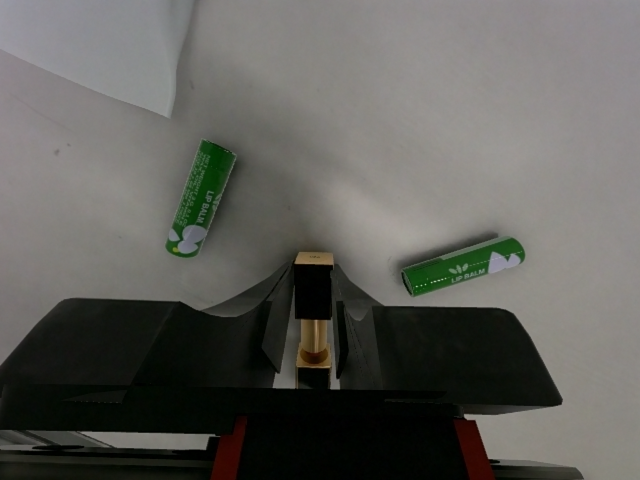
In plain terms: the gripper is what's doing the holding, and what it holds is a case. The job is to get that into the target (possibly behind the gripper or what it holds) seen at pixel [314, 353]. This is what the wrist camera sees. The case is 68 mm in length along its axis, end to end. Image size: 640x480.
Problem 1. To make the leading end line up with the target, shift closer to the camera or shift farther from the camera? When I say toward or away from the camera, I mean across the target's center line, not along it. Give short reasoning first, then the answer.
Leading end at (313, 350), target at (314, 353)
Gap along the axis ≈ 1.1 mm
Pushed straight in, it lands at (313, 351)
Its miss has a component of 1.7 px farther from the camera
Scale that way ≈ 1.04 px/mm
Offset = 1.7 / 1.04 = 1.6 mm
Answer: Closer
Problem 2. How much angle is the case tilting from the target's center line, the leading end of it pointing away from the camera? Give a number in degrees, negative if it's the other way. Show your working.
If it were straight, the case would be seen about 50° from end-on
It's seen about 50° from end-on
Its tail end leans 50 - 50 = 0°
Answer: 0
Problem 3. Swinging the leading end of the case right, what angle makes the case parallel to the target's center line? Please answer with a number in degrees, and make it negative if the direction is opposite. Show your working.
Leading end at (313, 350)
50 mm back along its center line: (314, 284)
If it were straight, that would be at (315, 283)
The difference has a component of 1.2 px left
At about 1.56 px/mm, that's 1.2 / 1.56 = 0.8 mm
Its tail end leans asin(0.8 / 50) = 1° that way, so its leading end points right
Answer: -1
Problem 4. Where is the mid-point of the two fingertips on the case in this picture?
(314, 259)
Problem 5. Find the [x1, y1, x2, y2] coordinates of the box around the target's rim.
[300, 343, 328, 364]
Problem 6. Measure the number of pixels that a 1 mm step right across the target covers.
1.5
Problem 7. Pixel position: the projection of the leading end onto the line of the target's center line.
(314, 352)
